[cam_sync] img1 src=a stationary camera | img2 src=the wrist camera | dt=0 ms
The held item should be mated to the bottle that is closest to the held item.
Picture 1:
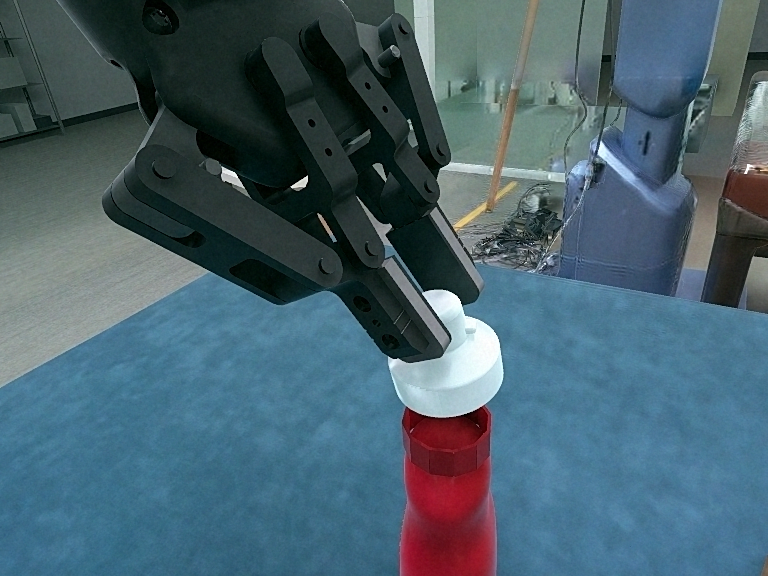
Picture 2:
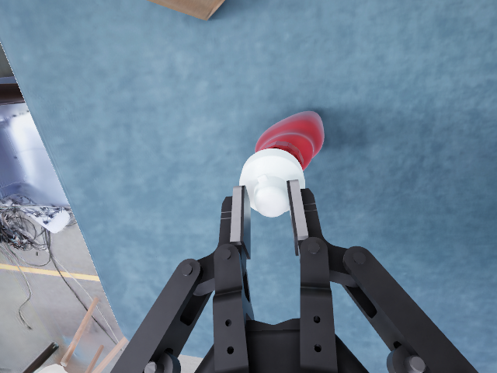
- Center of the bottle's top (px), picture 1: (446, 418)
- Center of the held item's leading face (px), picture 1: (448, 376)
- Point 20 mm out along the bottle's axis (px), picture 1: (445, 378)
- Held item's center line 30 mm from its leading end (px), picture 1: (434, 315)
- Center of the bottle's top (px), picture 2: (278, 168)
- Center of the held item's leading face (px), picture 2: (272, 177)
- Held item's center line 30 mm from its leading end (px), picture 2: (271, 199)
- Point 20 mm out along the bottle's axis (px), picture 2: (274, 178)
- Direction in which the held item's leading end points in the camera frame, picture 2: [0.09, -0.46, 0.88]
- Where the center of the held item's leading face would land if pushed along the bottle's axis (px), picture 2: (275, 168)
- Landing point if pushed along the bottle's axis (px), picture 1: (449, 415)
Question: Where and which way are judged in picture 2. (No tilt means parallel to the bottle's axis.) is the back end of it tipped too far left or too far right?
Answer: right
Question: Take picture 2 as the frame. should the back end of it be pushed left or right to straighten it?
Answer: left
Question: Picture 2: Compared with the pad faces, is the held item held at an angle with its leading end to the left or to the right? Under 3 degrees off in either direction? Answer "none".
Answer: none
